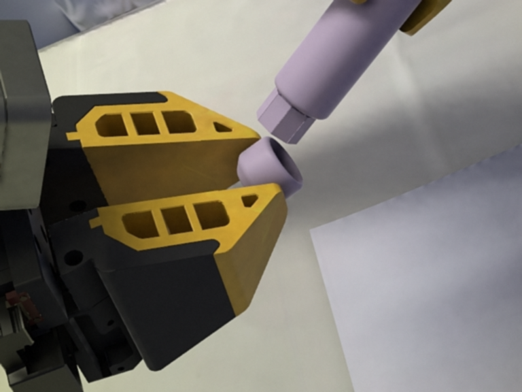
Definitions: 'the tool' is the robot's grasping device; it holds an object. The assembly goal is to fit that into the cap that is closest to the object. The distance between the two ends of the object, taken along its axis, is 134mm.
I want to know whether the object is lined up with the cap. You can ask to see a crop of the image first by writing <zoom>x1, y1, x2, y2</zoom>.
<zoom>170, 0, 490, 320</zoom>
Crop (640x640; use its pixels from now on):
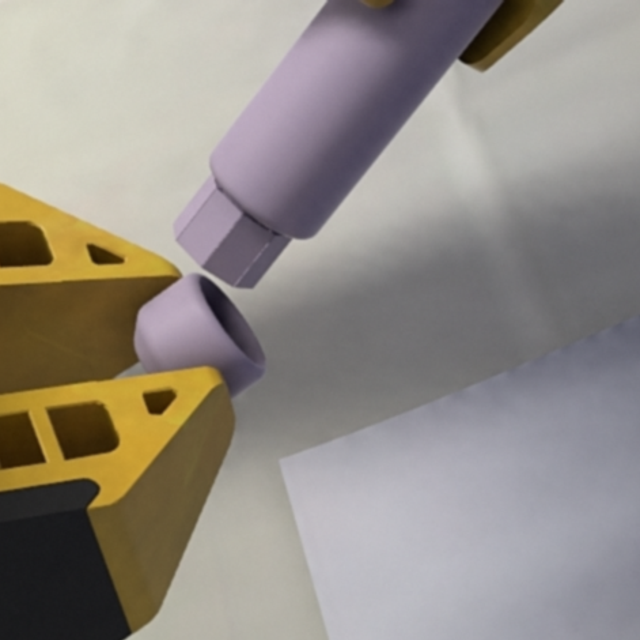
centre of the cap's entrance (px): [232, 321]
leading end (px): [212, 256]
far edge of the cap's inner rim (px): [241, 314]
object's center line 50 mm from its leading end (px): [400, 15]
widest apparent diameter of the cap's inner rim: 110 px
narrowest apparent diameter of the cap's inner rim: 23 px
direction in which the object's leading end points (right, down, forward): [-0.58, 0.73, 0.36]
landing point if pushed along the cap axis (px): [187, 274]
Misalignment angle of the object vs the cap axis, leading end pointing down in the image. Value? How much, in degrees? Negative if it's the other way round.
15.5
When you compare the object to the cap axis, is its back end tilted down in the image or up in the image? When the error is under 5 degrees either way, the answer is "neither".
up
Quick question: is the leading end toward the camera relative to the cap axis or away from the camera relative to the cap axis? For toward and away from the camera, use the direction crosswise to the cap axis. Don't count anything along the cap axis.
toward
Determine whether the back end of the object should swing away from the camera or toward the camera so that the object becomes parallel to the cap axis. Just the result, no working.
away
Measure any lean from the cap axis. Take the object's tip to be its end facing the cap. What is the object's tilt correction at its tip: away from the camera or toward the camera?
The tip needs 7.3° toward the camera.
